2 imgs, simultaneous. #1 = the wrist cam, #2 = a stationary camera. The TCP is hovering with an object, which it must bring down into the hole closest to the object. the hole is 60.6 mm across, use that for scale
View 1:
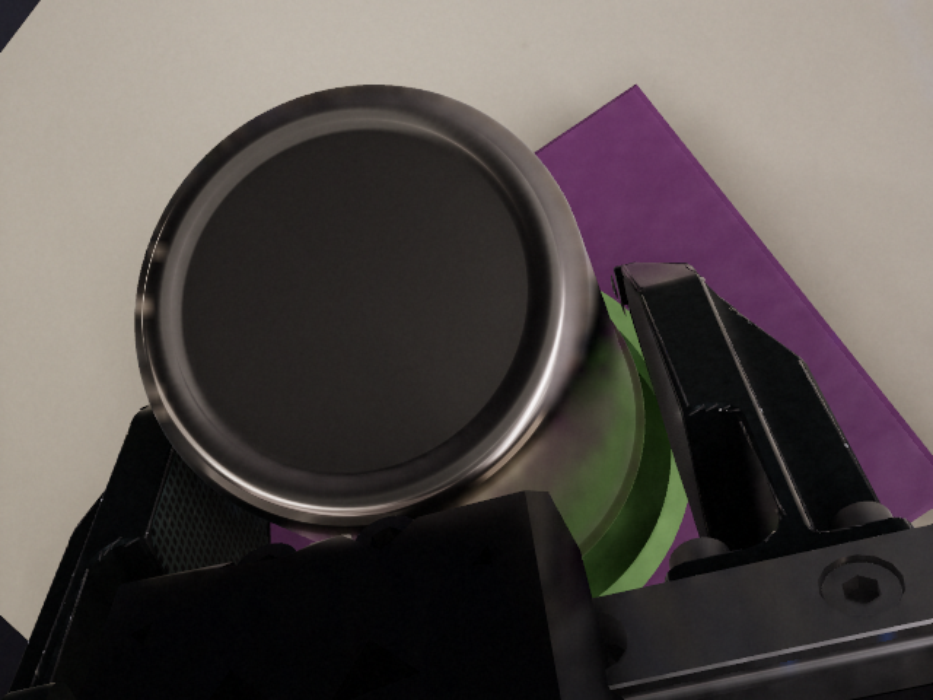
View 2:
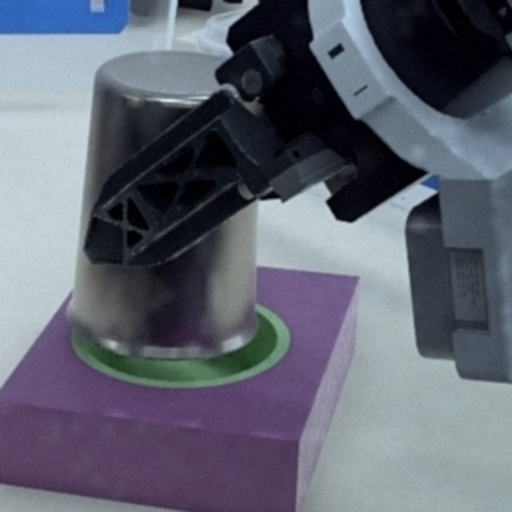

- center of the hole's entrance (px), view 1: (493, 450)
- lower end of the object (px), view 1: (467, 420)
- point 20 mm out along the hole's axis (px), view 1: (470, 429)
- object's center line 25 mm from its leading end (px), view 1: (441, 392)
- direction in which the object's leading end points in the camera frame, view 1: [0.16, 0.23, 0.96]
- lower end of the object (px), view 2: (162, 317)
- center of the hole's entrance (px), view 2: (180, 335)
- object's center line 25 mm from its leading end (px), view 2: (167, 243)
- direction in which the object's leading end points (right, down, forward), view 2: [-0.04, 0.88, 0.47]
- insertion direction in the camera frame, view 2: [0.02, 0.88, 0.47]
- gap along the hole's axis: 0.59 cm
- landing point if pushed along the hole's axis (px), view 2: (162, 334)
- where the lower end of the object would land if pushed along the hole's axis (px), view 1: (474, 427)
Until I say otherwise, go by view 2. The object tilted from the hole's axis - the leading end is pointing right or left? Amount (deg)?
3° left
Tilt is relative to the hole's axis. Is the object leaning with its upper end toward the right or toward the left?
Its upper end is leaning toward the right.
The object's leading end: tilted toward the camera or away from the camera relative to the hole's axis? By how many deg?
1° toward
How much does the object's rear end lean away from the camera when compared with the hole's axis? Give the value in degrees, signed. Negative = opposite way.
1
